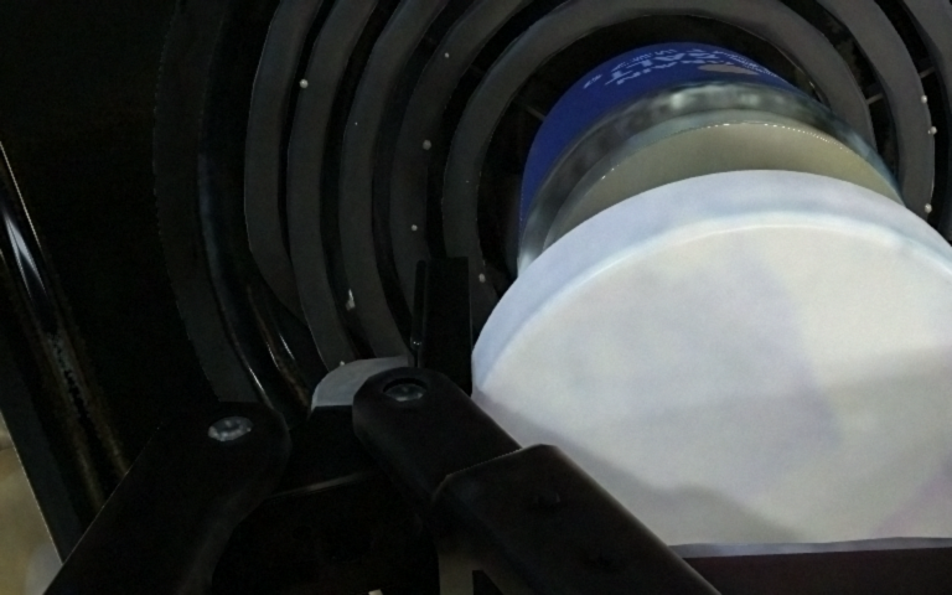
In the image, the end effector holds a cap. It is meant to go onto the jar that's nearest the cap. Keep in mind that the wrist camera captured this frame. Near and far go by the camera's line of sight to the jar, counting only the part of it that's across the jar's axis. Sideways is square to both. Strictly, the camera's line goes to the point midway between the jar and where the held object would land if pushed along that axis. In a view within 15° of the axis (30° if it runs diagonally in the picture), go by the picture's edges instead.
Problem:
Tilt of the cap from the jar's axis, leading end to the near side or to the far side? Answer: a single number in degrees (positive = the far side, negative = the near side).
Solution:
-14
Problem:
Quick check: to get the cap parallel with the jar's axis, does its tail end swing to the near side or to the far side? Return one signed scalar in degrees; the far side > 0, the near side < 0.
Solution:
-14
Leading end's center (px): (721, 406)
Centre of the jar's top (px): (730, 315)
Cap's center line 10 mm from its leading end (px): (739, 456)
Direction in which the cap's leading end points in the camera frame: [-0.03, -0.51, 0.86]
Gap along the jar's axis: 29 mm
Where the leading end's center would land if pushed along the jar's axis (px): (689, 332)
